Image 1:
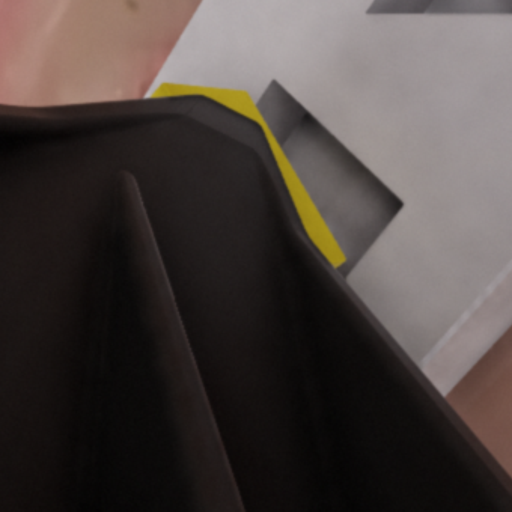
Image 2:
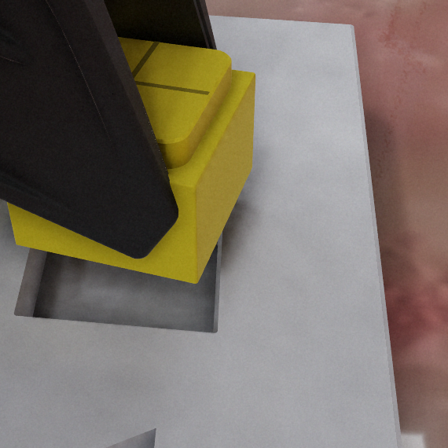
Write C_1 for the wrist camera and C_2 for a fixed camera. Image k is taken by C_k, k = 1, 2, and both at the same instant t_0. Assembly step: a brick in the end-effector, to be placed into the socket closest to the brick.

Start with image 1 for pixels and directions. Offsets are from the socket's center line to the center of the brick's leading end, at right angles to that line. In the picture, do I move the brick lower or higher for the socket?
Move it higher in the picture.
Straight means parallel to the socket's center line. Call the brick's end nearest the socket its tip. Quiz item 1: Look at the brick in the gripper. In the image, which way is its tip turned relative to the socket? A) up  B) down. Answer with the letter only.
A
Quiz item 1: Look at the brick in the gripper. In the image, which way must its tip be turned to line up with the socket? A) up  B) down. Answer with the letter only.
B
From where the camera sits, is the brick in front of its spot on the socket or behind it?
behind
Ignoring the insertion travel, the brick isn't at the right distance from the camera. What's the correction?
Bring it closer to the camera.
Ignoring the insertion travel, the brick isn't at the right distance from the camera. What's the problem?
It's too far from the camera.
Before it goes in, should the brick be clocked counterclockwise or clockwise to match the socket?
counterclockwise
